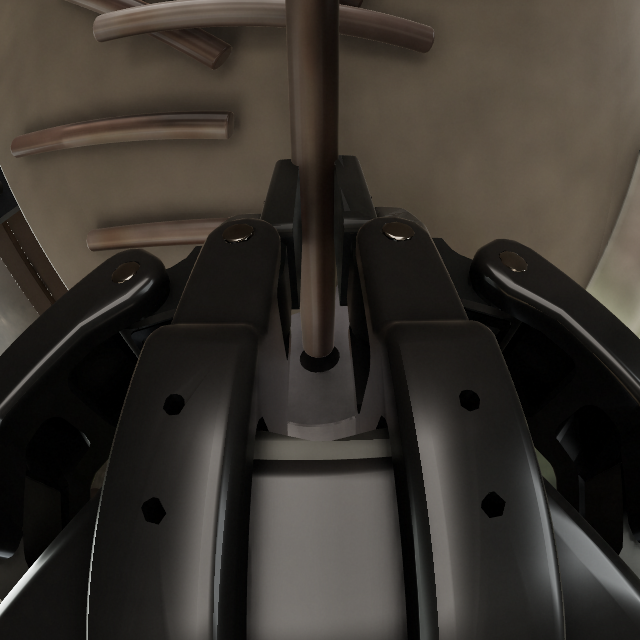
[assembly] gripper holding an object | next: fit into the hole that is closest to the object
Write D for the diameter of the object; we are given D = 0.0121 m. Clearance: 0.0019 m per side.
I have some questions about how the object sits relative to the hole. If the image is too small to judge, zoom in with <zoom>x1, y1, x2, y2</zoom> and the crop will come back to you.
<zoom>260, 250, 400, 390</zoom>
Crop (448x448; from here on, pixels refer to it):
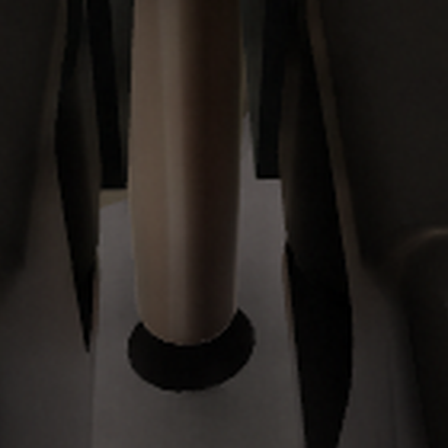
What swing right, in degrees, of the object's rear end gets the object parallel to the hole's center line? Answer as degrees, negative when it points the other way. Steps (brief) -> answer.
Leading end at (186, 309)
30 mm back along its center line: (183, 114)
If it were straight, that would be at (147, 109)
The difference has a component of 33.6 px right
At about 9.72 px/mm, that's 33.6 / 9.72 = 3.5 mm
Its rear end leans asin(3.5 / 30) = 7° that way, so its leading end points left
Final answer: -7
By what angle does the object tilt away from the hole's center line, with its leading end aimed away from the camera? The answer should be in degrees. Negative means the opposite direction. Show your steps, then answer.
If it were straight, the object would be seen about 45° from end-on
It's seen about 42° from end-on
Its rear end leans 45 - 42 = 3° closer to the camera, so its leading end points farther from the camera
Final answer: 3
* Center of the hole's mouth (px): (190, 342)
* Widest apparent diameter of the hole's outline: 128 px
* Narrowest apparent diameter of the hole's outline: 93 px
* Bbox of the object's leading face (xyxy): [137, 274, 236, 347]
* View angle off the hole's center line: 43°
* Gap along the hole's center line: 4.2 mm
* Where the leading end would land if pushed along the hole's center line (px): (191, 332)
